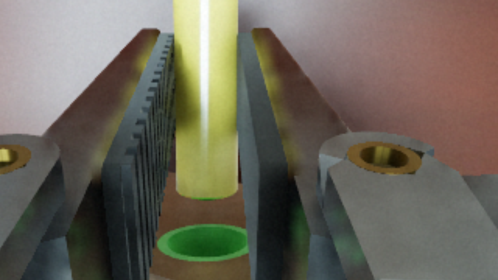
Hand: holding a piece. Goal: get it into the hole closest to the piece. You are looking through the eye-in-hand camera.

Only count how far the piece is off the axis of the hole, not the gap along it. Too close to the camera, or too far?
Too far.
